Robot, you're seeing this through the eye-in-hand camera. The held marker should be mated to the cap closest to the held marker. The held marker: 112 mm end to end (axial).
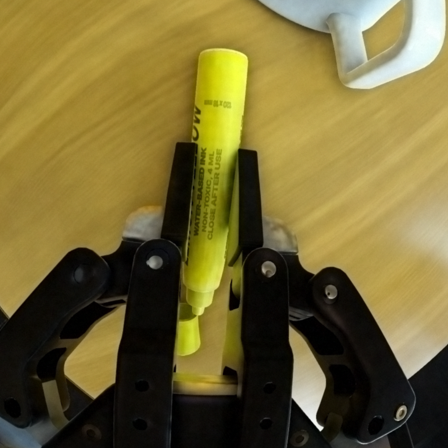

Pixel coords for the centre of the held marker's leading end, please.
(197, 315)
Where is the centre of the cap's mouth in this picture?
(181, 311)
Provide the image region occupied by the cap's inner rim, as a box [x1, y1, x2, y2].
[168, 304, 195, 319]
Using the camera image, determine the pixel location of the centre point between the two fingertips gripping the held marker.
(213, 163)
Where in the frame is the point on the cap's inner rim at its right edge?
(195, 311)
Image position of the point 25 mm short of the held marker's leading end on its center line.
(202, 270)
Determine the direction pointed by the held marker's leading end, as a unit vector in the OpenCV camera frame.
[-0.09, 0.96, 0.26]
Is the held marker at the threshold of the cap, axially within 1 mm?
yes
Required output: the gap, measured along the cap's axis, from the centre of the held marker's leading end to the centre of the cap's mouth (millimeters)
0.6 mm
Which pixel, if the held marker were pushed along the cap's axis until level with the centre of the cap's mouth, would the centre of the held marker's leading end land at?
(197, 315)
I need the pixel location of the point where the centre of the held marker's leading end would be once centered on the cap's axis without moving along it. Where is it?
(181, 310)
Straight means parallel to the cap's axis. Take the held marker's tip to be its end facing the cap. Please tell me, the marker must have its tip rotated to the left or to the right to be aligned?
To the right.
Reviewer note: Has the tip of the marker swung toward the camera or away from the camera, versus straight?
The tip has swung 2.5° away from the camera.
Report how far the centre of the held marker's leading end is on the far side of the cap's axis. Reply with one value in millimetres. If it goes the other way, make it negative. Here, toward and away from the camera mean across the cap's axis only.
-3.6
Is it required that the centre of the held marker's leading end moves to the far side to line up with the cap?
yes
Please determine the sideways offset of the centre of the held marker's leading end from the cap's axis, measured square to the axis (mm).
8.2 mm
